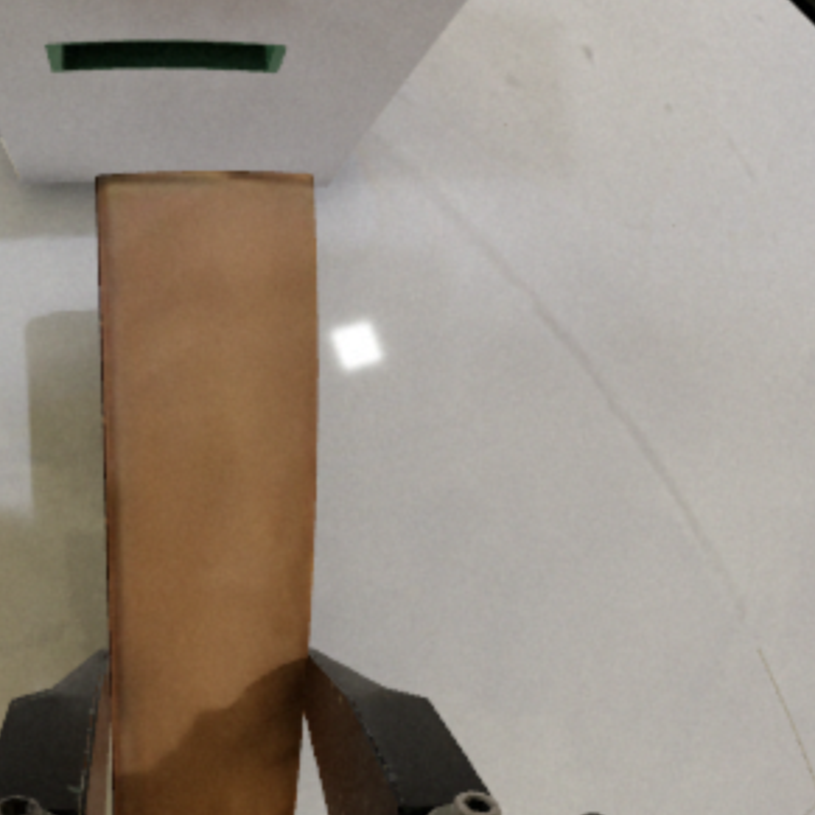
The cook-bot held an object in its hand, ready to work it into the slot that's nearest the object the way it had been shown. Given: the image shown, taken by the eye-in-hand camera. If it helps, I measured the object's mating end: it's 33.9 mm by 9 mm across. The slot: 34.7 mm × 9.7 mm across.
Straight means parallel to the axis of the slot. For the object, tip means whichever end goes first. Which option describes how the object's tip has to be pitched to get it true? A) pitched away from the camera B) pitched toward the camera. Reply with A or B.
A
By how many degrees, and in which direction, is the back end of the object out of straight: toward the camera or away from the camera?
3°, away from the camera
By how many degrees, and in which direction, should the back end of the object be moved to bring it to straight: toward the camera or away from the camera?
3°, toward the camera
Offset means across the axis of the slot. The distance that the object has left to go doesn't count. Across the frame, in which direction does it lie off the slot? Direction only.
right
